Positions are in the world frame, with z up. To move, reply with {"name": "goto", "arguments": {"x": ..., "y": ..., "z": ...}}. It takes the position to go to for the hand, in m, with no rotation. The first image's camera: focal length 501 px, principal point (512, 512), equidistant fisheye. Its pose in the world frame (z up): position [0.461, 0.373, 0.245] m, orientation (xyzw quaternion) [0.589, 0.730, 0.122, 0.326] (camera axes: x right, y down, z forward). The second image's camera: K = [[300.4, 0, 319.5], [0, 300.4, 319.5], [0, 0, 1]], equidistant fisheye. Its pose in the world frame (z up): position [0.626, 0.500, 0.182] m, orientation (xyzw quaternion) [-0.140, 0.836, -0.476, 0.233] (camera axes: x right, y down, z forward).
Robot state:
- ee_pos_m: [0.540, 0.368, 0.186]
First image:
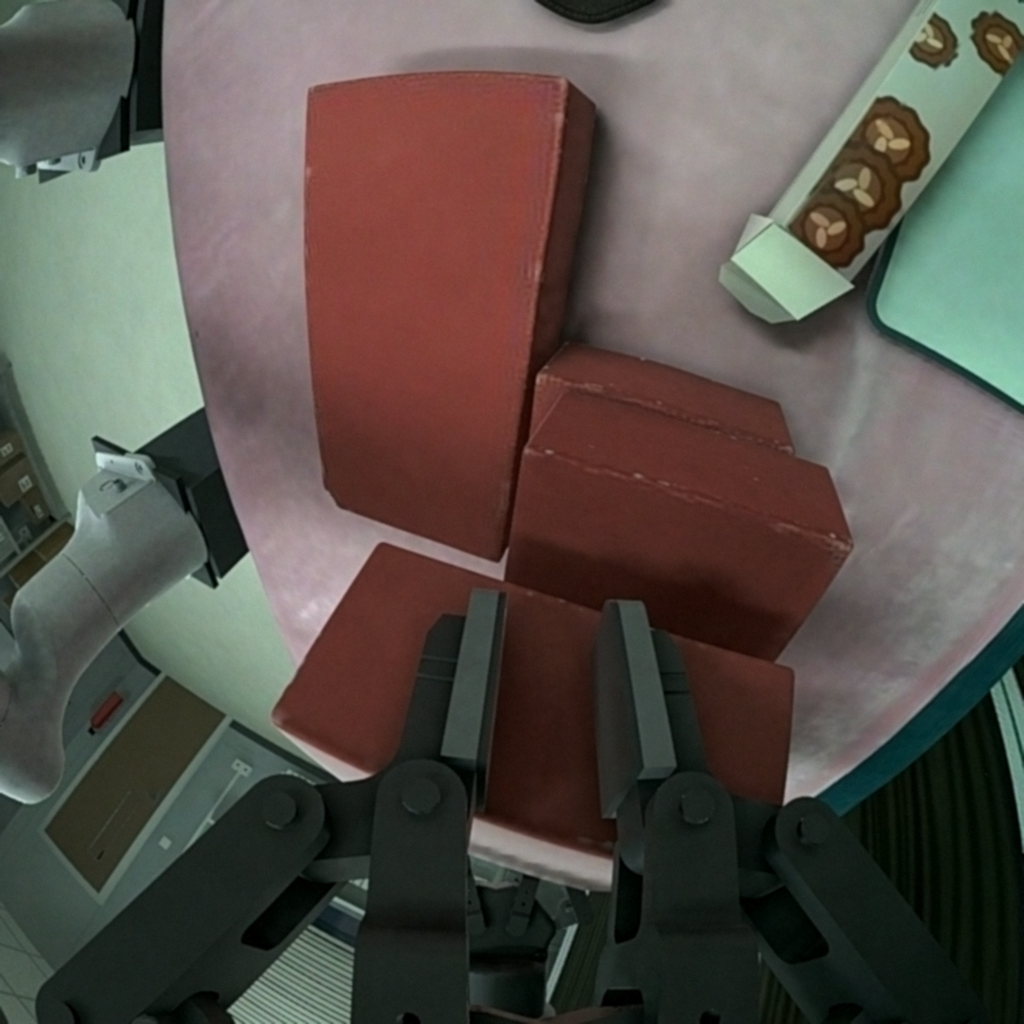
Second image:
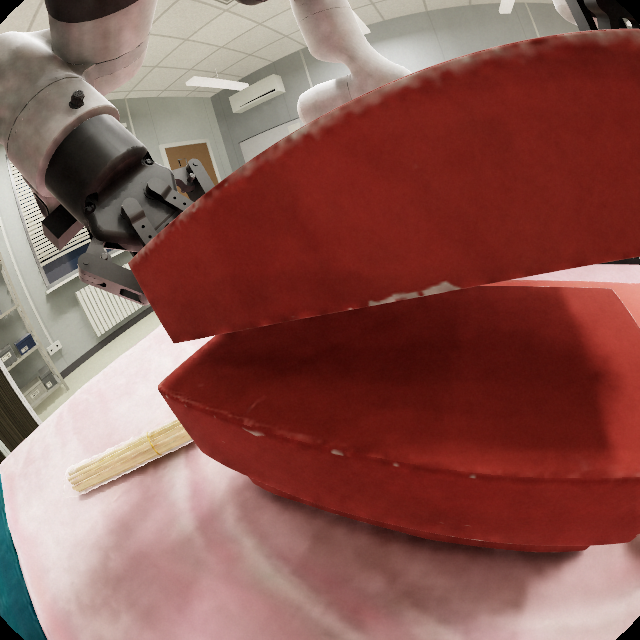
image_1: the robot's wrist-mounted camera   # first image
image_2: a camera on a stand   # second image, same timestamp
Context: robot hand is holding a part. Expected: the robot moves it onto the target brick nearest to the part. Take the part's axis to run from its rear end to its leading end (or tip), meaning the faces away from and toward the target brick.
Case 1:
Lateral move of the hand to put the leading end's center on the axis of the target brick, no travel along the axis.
{"name": "goto", "arguments": {"x": 0.540, "y": 0.389, "z": 0.186}}
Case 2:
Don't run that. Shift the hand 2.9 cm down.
{"name": "goto", "arguments": {"x": 0.540, "y": 0.368, "z": 0.157}}
